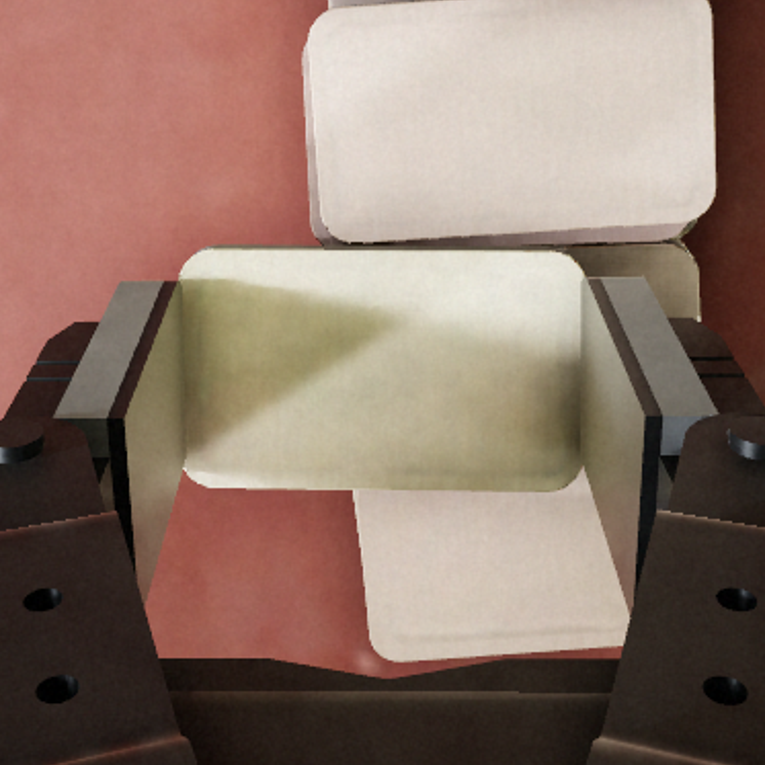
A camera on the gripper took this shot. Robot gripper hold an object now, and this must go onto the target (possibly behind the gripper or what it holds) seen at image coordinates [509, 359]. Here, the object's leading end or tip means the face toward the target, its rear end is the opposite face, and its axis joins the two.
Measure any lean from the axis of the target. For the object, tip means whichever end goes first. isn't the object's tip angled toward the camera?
no
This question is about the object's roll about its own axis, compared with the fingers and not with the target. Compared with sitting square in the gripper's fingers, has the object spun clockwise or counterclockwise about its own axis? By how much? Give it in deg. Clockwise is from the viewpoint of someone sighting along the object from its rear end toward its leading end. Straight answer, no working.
Clockwise, 1°
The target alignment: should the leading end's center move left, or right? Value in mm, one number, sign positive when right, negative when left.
+15.7
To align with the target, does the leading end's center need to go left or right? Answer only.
Right
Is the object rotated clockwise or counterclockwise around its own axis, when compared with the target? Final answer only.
Clockwise
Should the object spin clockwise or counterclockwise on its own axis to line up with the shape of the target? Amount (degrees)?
Counterclockwise, 3°
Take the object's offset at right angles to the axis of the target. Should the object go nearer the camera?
No
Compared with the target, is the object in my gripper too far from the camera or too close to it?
It's too close to the camera.
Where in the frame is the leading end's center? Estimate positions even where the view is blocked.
(381, 362)
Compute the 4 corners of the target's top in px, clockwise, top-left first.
(315, 254), (700, 240), (700, 462), (325, 473)
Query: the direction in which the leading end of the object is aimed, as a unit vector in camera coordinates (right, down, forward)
[0.03, -0.09, 1.00]
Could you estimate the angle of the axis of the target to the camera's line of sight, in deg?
18°
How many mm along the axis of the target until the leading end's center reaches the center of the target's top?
8.6 mm
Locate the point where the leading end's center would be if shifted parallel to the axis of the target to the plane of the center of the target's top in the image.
(380, 343)
